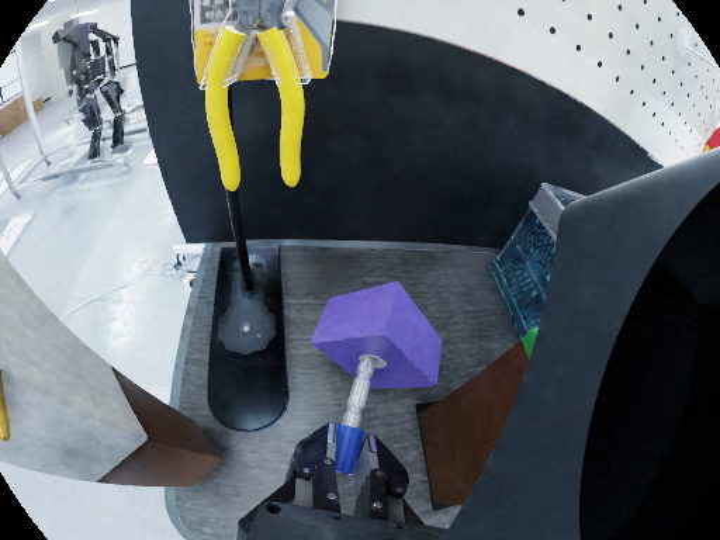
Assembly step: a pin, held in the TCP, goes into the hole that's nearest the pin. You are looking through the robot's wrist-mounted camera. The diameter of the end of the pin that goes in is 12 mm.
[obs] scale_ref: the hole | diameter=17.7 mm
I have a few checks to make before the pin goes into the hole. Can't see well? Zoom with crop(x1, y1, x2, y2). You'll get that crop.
crop(280, 300, 430, 450)
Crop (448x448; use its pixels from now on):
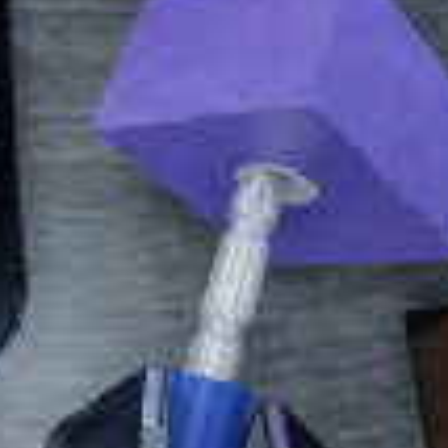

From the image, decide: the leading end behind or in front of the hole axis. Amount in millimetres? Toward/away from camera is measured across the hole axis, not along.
Hard to tell from this view: somewhere between 12.0 mm in front and 0.0 mm. I'd look again from closer, or from another side.

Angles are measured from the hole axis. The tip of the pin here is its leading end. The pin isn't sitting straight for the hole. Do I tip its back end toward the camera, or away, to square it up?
Toward

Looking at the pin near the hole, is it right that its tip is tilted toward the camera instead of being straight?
Yes

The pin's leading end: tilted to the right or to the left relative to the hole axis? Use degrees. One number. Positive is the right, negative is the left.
-1

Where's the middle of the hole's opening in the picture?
(276, 185)

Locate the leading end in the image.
(263, 175)

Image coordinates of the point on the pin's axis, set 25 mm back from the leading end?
(239, 268)

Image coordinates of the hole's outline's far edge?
(272, 198)

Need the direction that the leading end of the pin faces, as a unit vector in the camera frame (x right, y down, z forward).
[0.24, -0.76, 0.60]

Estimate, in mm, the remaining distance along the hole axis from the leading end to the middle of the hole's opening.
0.8 mm

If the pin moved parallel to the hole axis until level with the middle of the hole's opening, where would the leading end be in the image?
(264, 173)

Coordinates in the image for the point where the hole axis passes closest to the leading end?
(275, 187)
